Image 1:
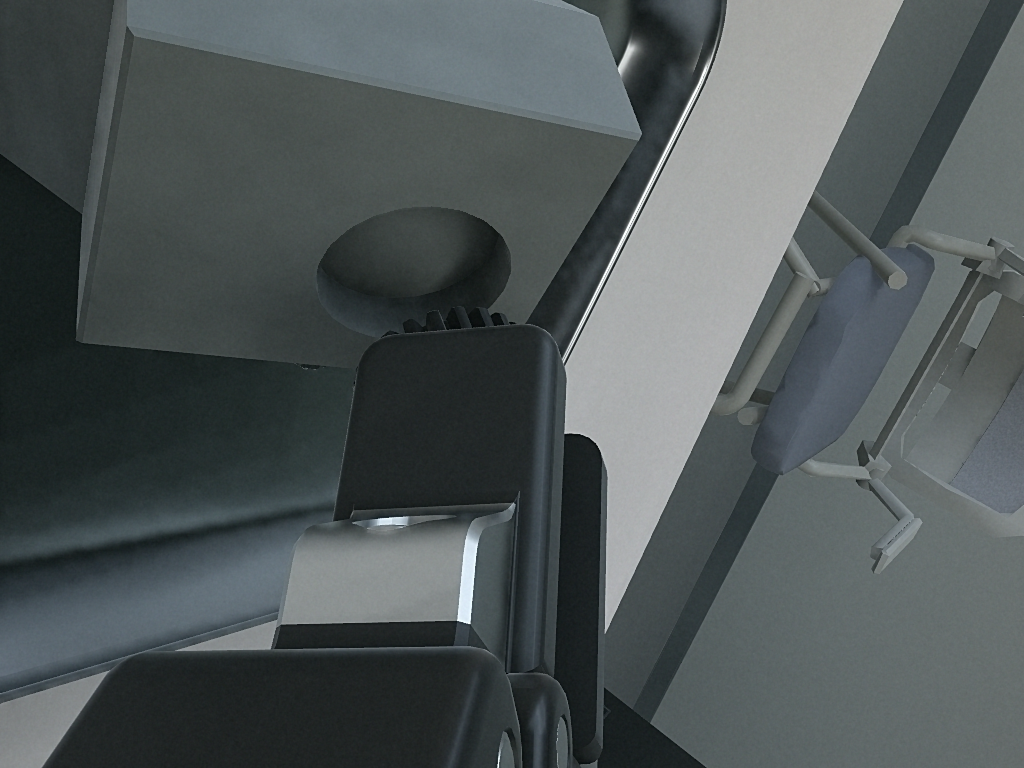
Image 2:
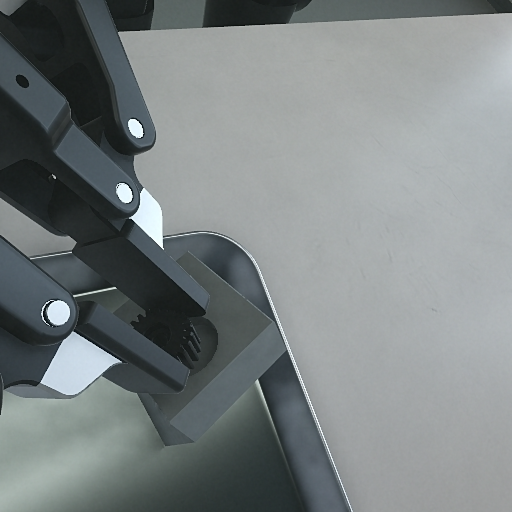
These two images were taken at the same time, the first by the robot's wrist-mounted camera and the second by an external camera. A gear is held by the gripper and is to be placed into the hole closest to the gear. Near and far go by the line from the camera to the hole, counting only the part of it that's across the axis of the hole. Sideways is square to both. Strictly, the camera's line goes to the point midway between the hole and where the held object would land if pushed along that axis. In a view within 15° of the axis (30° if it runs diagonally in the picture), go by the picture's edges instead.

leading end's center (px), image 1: (440, 366)
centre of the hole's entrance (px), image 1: (414, 277)
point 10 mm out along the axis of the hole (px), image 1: (426, 342)
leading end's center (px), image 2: (168, 353)
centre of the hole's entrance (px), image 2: (185, 345)
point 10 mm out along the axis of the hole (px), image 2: (174, 331)
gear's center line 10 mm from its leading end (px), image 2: (158, 338)
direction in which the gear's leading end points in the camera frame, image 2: [0.12, 0.62, 0.77]
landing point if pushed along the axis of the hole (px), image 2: (178, 364)
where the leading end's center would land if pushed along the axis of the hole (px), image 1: (429, 312)
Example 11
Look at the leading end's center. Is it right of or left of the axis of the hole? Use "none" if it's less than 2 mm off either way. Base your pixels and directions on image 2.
left
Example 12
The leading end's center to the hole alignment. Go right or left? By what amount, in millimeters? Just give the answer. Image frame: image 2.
5.9 mm right
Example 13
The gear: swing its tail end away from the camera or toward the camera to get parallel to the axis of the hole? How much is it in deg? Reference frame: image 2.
6 degrees away
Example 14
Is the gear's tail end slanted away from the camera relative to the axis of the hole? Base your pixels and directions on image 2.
no
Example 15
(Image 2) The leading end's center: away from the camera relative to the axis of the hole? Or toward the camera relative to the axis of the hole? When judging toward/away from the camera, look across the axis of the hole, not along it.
toward
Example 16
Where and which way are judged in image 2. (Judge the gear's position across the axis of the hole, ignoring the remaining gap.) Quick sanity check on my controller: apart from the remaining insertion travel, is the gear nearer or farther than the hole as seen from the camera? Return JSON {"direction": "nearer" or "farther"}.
{"direction": "nearer"}
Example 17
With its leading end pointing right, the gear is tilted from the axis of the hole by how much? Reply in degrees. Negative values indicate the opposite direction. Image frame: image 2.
-5
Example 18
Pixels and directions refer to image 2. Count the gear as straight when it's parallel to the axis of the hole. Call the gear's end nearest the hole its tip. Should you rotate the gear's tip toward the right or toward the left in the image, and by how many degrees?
Toward the right, 5°
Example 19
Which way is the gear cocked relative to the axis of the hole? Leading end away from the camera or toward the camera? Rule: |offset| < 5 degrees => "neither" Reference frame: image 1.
neither
